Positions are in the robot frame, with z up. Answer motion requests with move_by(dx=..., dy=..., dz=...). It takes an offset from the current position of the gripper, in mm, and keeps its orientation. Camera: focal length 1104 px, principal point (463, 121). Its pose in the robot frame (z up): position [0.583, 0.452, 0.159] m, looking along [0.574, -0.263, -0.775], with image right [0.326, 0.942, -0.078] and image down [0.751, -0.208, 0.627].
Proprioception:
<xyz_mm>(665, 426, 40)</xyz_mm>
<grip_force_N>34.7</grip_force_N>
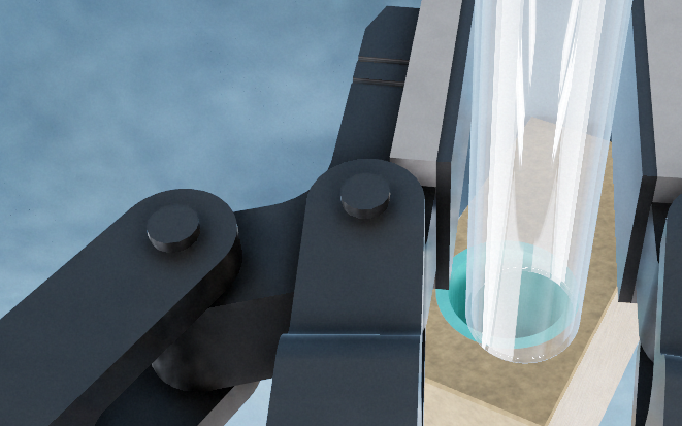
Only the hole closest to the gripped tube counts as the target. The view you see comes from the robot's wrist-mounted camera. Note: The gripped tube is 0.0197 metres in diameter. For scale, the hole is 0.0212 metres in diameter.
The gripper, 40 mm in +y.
move_by(dx=0, dy=40, dz=0)
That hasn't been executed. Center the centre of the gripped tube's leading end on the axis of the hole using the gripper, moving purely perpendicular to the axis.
move_by(dx=-1, dy=-3, dz=-6)
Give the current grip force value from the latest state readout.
34.7 N
